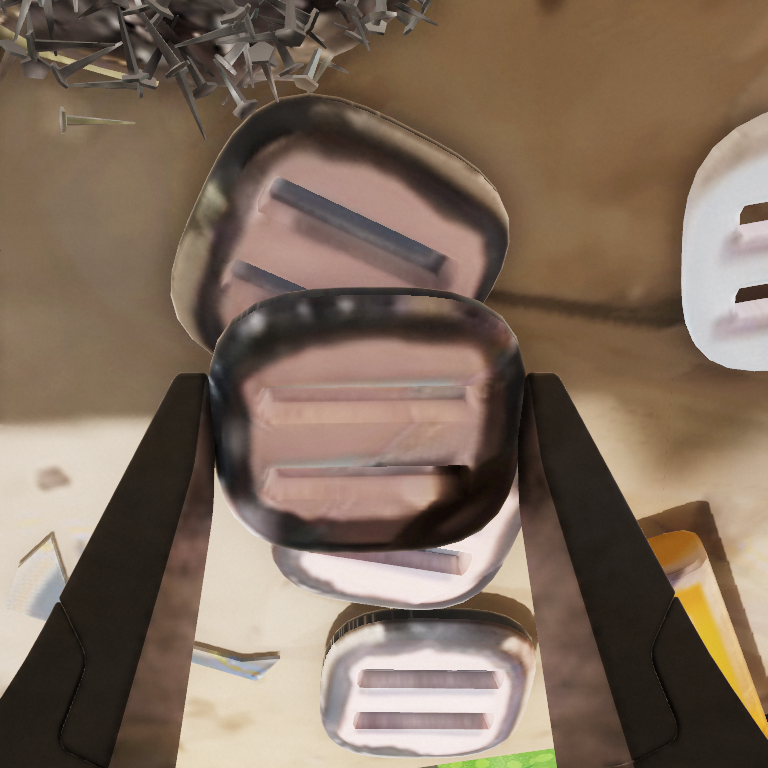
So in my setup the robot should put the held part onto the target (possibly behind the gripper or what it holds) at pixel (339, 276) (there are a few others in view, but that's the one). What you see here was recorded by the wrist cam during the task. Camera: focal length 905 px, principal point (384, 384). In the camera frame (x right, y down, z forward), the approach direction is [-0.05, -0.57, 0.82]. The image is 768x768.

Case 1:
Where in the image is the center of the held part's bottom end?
(367, 416)

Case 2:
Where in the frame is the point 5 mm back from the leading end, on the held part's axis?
(368, 437)

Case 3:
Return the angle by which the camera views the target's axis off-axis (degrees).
28 degrees

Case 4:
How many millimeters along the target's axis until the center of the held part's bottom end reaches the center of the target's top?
10.3 mm

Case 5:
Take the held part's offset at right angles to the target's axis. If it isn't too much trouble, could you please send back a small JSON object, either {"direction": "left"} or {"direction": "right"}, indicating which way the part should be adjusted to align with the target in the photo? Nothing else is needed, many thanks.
{"direction": "left"}

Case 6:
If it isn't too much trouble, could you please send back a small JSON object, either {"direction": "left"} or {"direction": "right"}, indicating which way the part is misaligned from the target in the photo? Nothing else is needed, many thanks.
{"direction": "right"}

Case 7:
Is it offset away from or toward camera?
Away

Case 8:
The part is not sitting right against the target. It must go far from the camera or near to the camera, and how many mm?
Near to the camera, by 18.1 mm.
